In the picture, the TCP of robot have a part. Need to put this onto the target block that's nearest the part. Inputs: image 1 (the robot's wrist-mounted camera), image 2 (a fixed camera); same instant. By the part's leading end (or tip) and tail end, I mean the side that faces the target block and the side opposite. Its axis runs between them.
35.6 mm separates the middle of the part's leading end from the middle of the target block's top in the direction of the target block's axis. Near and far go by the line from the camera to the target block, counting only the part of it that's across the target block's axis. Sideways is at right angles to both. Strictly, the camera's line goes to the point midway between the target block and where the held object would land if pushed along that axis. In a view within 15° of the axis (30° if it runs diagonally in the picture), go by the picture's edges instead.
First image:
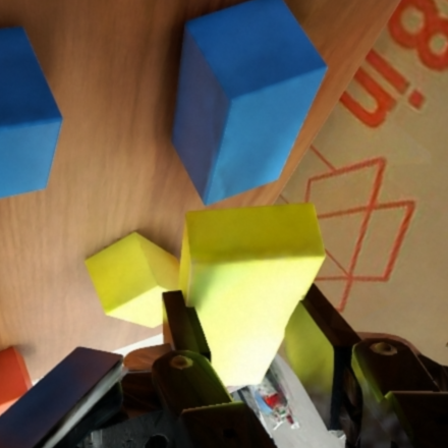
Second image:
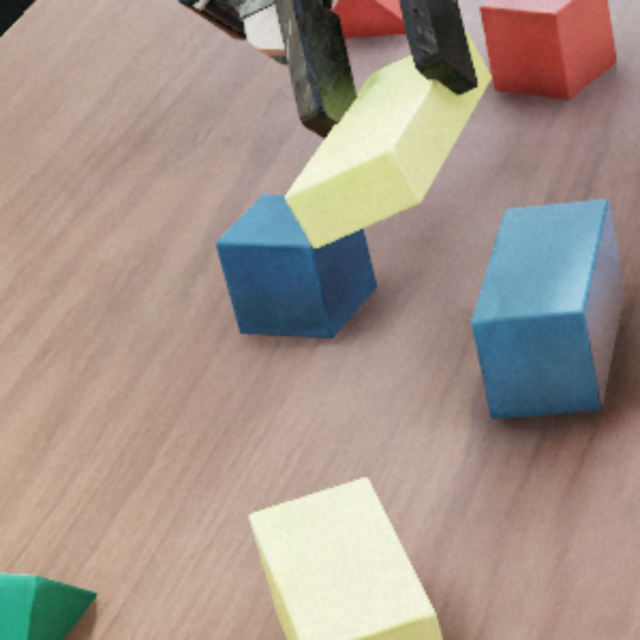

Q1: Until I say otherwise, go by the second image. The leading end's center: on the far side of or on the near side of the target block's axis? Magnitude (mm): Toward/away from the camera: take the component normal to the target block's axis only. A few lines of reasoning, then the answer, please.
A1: The second image: leading end at (408, 159), target block at (541, 257)
The first image: leading end at (227, 291), target block at (258, 146)
Let g be the gap along the axis, d the offset away from the second image's camera, and s the offset to the right in the second image
s ≈ -27.5 mm
In the second image it looks 30.0 mm out along the axis: 0.89 g + 0.46 d + 0.01 s = 30.0
In the first image it looks 31.6 mm out along the axis: 0.91 g - 0.4 d + 0.08 s = 31.6
Solving: g = 35.7 mm, d = -3.3 mm
So: Near side, 3.3 mm
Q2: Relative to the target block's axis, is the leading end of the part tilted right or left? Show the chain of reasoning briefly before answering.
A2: Leading end at (408, 159)
10 mm back along its center line: (389, 124)
If it were straight, that would be at (400, 123)
The difference has a component of 11.2 px left
At about 4.09 px/mm, that's 11.2 / 4.09 = 2.7 mm
Its tail end leans asin(2.7 / 10) = 16° that way, so its leading end points right
So: Right
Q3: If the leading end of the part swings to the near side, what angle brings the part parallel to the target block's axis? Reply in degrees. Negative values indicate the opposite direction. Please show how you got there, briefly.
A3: If it were straight, the part would be seen about 66° from end-on
It's seen about 78° from end-on
Its tail end leans 78 - 66 = 12° to the far side, so its leading end points to the near side
So: -12
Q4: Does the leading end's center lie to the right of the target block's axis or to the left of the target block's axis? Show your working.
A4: Leading end at (408, 159), target block at (541, 257)
Gap along the axis ≈ 35.6 mm
Pushed straight on, it lands at (436, 285)
Its miss has a component of 108.5 px left
Scale that way ≈ 3.95 px/mm
Offset = 108.5 / 3.95 = 27.5 mm
So: Left
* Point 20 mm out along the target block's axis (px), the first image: (289, 201)
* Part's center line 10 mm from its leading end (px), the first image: (232, 323)
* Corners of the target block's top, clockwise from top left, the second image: (503, 207), (611, 197), (583, 311), (467, 322)
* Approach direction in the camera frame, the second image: [0.18, 0.84, 0.51]
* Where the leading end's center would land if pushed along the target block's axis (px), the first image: (177, 190)
